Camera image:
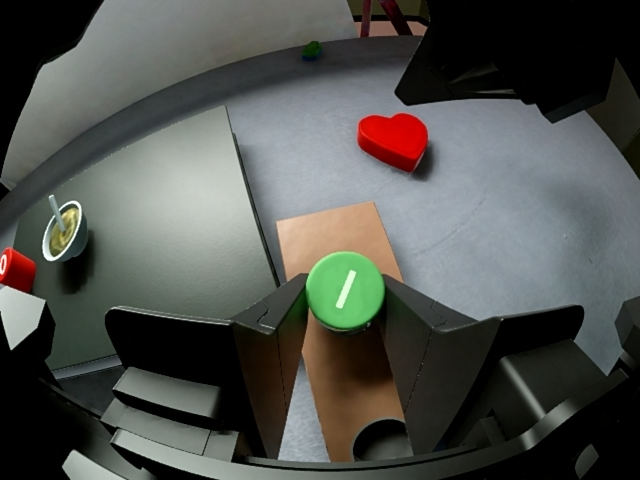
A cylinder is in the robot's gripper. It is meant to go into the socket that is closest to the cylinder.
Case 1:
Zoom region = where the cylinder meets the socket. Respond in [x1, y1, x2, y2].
[290, 250, 420, 380]
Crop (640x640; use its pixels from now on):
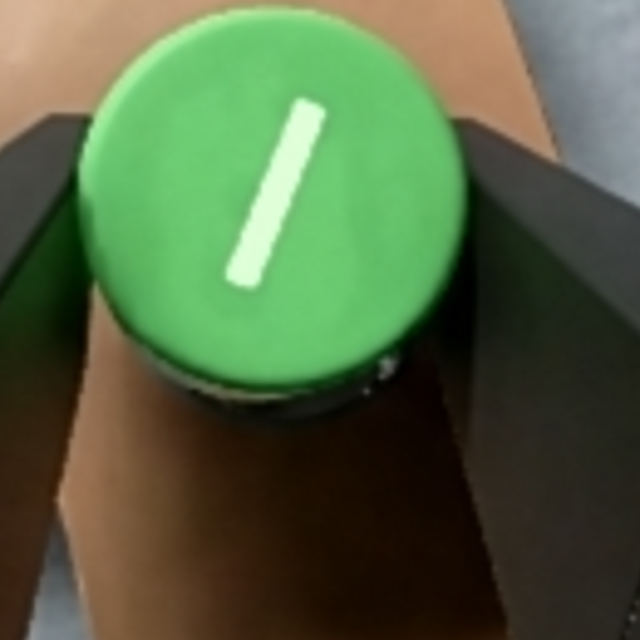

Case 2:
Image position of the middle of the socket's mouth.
(280, 264)

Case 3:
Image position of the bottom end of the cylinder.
(251, 246)

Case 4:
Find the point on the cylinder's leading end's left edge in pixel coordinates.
(96, 247)

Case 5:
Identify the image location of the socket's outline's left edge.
(124, 266)

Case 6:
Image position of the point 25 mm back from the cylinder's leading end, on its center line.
(272, 200)

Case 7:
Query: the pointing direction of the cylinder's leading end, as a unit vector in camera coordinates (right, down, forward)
[0.01, 0.35, 0.94]

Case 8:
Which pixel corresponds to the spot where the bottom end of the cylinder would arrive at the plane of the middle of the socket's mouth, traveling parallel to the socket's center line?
(249, 254)

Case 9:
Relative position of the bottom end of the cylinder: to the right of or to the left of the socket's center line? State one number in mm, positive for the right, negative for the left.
-2.9

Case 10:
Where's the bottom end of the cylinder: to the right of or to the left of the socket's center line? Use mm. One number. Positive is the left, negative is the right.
2.9

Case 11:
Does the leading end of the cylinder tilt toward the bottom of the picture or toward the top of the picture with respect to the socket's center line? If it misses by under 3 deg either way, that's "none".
Up

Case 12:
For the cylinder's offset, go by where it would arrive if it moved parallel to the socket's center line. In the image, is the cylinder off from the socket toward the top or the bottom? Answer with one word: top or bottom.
top
